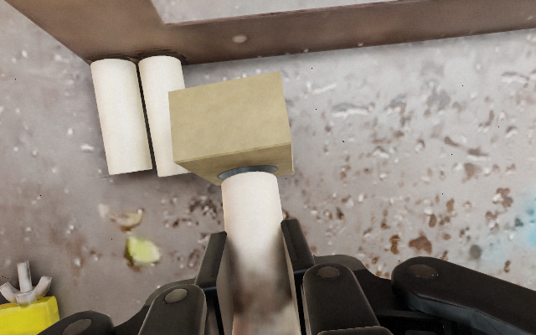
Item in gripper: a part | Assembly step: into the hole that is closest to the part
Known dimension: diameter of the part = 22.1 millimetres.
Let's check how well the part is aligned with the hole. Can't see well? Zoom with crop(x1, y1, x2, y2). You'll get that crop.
crop(120, 65, 390, 335)
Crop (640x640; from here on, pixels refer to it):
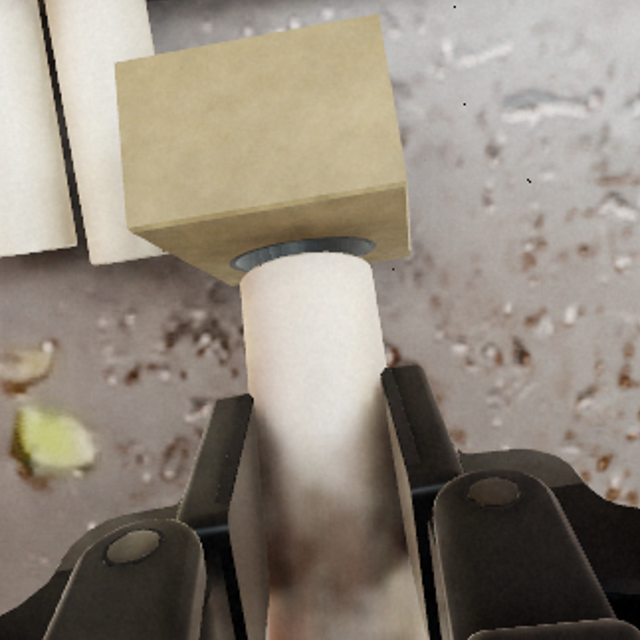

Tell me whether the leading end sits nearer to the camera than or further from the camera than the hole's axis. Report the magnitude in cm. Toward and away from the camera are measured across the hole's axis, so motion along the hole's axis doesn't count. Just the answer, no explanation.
nearer, 1.36 cm

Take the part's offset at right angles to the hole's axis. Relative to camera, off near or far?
Near

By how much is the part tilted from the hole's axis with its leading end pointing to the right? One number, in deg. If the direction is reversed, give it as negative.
1

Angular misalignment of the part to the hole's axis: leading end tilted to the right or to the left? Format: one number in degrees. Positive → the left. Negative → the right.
-1

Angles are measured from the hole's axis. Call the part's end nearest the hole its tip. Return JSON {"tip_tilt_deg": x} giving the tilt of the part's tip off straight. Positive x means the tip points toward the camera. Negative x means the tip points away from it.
{"tip_tilt_deg": -9}

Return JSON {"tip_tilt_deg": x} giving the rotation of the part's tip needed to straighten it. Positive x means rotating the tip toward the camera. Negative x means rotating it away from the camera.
{"tip_tilt_deg": 9}
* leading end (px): [306, 276]
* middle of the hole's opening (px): [303, 256]
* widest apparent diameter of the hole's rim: 135 px
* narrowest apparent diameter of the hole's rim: 28 px
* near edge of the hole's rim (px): [301, 241]
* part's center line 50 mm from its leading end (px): [345, 606]
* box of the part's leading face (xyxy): [240, 251, 371, 297]
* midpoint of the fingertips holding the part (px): [326, 440]
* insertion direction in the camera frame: [-0.14, -0.97, 0.22]
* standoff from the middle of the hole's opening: 0.63 cm
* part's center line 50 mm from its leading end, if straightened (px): [348, 595]
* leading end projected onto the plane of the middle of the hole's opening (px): [301, 240]
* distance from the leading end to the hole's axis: 1.36 cm
